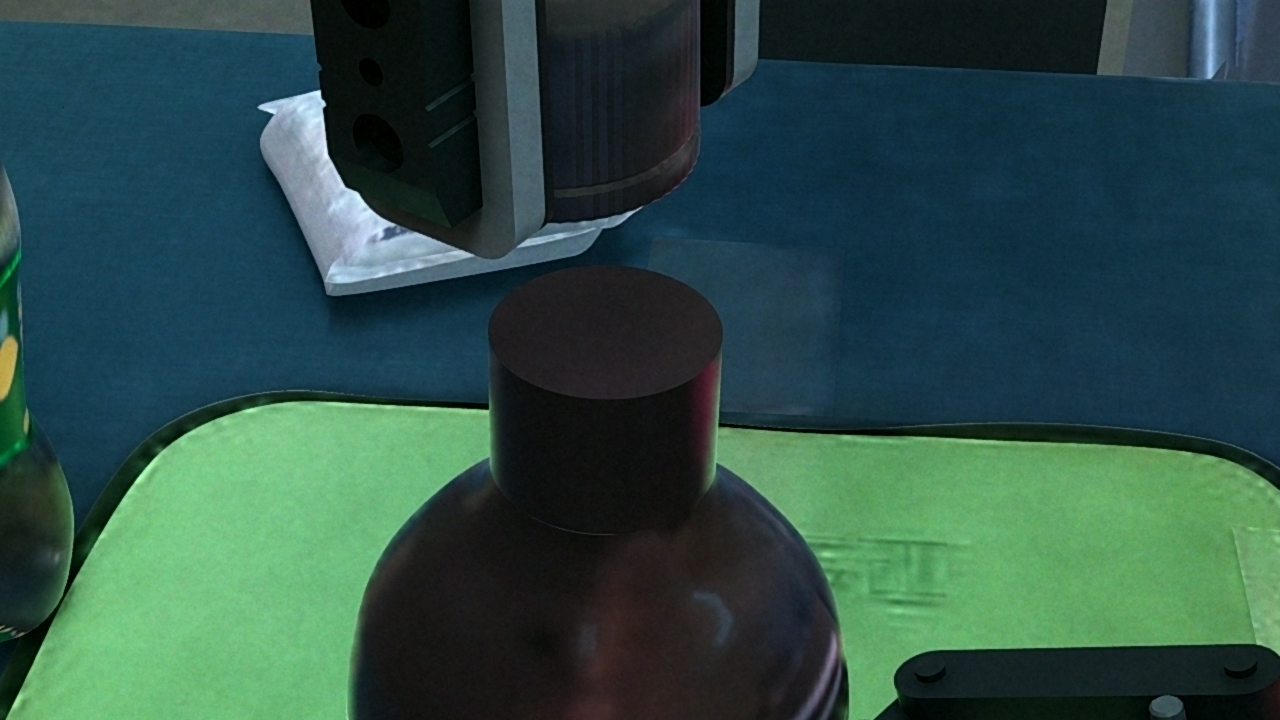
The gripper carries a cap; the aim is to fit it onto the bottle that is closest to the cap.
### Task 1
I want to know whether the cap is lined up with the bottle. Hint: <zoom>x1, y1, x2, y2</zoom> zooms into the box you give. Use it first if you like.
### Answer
<zoom>150, 0, 860, 710</zoom>
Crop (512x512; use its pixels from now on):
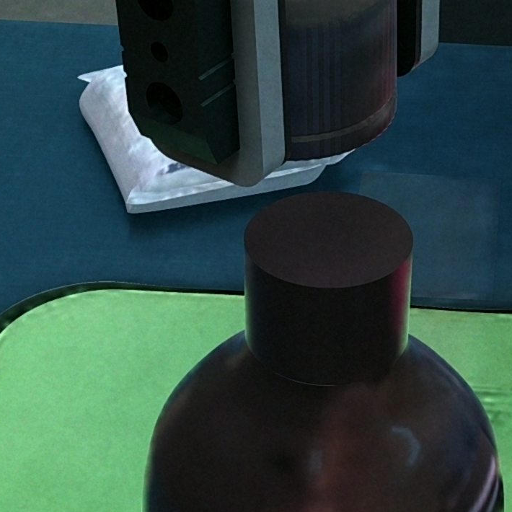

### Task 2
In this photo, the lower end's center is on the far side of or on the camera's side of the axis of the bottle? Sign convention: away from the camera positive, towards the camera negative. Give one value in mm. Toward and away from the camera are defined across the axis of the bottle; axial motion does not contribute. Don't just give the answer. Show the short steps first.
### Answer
Lower end at [290, 107], bottle at [328, 237]
Gap along the axis ≈ 25.4 mm
Pushed straight on, it lands at [291, 242]
Its miss has a component of 5.3 px towards the camera
Scale that way ≈ 3.48 px/mm
Offset = 5.3 / 3.48 = 1.5 mm
Answer: -1.5

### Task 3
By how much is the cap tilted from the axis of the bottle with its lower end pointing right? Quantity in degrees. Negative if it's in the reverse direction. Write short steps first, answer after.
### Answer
Lower end at [290, 107]
10 mm back along its center line: [288, 50]
If it were straight, that would be at [289, 49]
The difference has a component of 0.5 px left
At about 6.64 px/mm, that's 0.5 / 6.64 = 0.1 mm
Its top leans asin(0.1 / 10) = 1° that way, so its lower end points right
Answer: 1

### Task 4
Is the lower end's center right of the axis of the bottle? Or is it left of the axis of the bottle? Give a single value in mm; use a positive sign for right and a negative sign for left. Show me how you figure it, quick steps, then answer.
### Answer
Lower end at [290, 107], bottle at [328, 237]
Gap along the axis ≈ 25.4 mm
Pushed straight on, it lands at [291, 242]
Its miss has a component of 36.6 px left
Scale that way ≈ 6.11 px/mm
Offset = 36.6 / 6.11 = 6.0 mm
Answer: -6.0

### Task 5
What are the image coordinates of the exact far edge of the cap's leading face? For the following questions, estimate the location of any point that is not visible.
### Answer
[290, 55]

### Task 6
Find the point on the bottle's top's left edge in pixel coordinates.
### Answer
[242, 237]

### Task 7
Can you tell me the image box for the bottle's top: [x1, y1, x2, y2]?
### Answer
[242, 190, 412, 287]

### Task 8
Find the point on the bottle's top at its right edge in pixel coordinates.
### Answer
[413, 236]

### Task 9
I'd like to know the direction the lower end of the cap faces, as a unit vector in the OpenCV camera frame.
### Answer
[0.00, 0.81, 0.59]
